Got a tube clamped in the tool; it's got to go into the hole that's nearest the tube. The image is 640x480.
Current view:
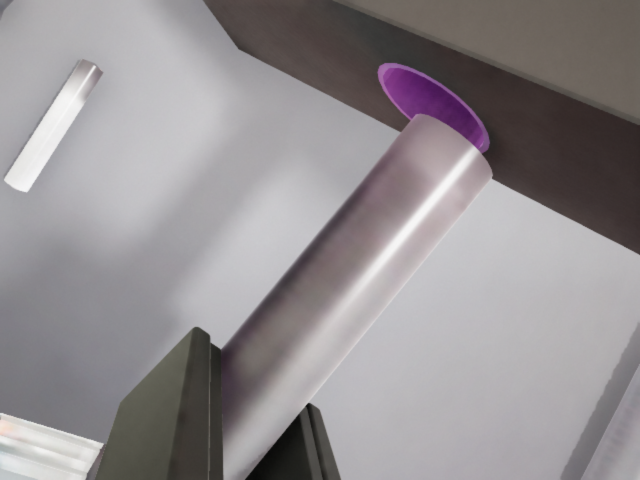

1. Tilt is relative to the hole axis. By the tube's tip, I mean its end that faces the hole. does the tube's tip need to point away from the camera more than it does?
yes

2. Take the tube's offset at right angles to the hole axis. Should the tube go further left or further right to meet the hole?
left

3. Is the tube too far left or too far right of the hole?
right

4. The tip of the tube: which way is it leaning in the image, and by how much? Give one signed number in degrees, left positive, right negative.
-4°

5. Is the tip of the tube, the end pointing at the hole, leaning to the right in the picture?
Yes

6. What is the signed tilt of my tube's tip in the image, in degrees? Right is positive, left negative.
4°
